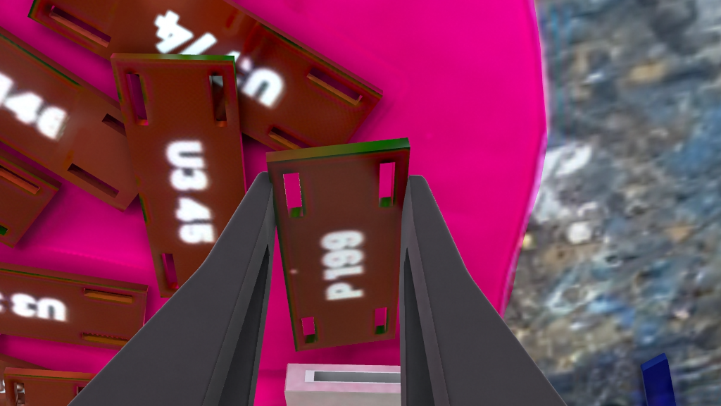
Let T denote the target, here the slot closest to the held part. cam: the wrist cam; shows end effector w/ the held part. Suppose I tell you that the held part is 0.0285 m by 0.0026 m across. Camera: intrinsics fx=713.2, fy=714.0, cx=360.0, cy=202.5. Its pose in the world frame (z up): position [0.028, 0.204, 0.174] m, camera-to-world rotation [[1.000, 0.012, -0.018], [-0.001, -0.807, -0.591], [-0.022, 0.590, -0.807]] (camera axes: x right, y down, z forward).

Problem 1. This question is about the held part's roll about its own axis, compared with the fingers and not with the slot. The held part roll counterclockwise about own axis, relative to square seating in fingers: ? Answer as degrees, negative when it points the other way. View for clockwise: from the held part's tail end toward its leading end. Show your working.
Across its leading end, its midline runs from (295, 347) to (394, 334)
Square in the fingers, that would run from (295, 339) to (394, 342)
So it's rolled about 10° counterclockwise
Answer: 10
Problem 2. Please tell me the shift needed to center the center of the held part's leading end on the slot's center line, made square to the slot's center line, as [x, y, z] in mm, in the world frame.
[4.9, -0.3, 1.5]
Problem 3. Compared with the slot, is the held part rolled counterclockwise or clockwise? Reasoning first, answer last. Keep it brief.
Across its leading end, its midline runs from (295, 347) to (394, 334)
Matched to the slot, that would run from (295, 339) to (394, 342)
So it's rolled about 10° counterclockwise
Answer: counterclockwise
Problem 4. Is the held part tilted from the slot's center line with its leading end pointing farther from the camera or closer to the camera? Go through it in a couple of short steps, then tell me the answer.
If it were straight, the held part would be seen about 31° from end-on
It's seen about 28° from end-on
Its tail end leans 31 - 28 = 3° closer to the camera, so its leading end points farther from the camera
Answer: farther
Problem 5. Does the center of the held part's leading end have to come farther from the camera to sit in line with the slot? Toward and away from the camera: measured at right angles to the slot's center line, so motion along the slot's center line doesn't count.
no
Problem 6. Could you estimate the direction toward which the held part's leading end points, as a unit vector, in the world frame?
[-0.01, -0.97, -0.26]
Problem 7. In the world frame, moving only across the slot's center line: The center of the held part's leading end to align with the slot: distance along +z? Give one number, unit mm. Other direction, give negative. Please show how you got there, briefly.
Move right ≈ 4.8 mm, along [1.00, 0.01, -0.05]
Move farther from the camera ≈ -1.7 mm, along [-0.05, 0.20, -0.98]
z: 4.8 × -0.05 + -1.7 × -0.98 = 1.4 mm
Answer: 1.4
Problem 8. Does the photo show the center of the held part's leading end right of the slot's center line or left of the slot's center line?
left
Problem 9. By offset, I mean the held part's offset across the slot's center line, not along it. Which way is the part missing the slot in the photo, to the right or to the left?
It's missing it to the left.
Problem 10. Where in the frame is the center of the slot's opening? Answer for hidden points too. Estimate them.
(362, 377)
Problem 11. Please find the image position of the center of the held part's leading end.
(344, 341)
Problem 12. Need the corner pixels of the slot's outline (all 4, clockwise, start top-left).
(314, 371), (410, 373), (410, 383), (313, 381)
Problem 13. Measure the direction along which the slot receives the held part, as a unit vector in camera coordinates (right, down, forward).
[0.01, 0.67, 0.74]
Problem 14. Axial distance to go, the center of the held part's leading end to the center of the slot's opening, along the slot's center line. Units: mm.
18.0 mm
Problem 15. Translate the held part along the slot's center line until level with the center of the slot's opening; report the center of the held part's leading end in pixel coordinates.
(346, 372)
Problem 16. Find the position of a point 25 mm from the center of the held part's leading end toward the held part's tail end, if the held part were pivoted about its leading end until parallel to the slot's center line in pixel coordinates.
(342, 289)
